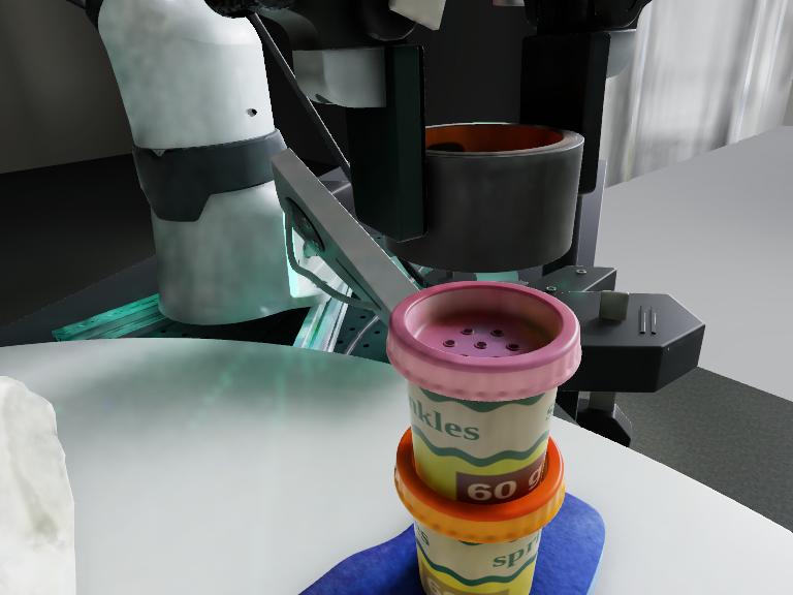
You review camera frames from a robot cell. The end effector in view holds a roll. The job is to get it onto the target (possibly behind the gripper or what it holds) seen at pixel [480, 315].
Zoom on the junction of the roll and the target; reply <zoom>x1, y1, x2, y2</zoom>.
<zoom>300, 60, 680, 440</zoom>
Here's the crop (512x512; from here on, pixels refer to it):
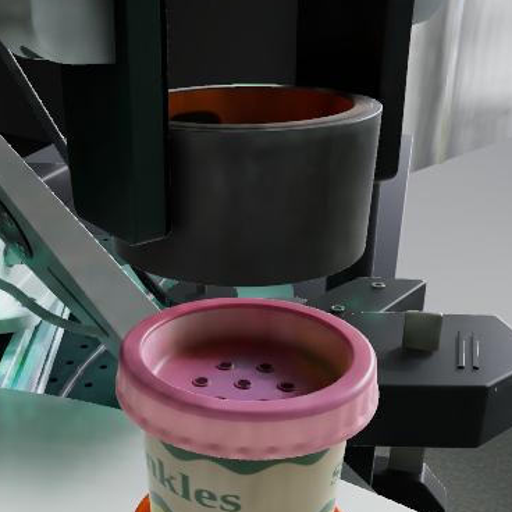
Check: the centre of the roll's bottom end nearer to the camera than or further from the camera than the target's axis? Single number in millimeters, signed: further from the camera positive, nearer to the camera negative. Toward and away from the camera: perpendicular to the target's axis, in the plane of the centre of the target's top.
3
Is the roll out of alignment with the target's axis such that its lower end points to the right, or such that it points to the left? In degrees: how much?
1.3 degrees left
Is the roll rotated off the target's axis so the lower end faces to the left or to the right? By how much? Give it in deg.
1.3 degrees left
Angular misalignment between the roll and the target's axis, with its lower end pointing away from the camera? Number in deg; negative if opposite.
0.9
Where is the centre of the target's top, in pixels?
[242, 343]
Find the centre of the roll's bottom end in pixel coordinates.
[235, 241]
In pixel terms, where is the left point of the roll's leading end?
[113, 239]
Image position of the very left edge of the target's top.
[117, 342]
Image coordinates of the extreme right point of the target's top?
[374, 345]
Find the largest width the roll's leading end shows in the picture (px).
252
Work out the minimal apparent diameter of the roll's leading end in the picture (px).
84
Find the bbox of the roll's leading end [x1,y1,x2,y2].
[112, 205, 364, 289]
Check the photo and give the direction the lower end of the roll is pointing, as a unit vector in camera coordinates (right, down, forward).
[0.04, 0.90, 0.44]
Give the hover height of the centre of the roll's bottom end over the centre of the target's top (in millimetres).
20
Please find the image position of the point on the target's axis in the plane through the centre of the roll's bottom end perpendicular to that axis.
[243, 247]
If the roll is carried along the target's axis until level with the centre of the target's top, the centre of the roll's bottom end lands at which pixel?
[235, 336]
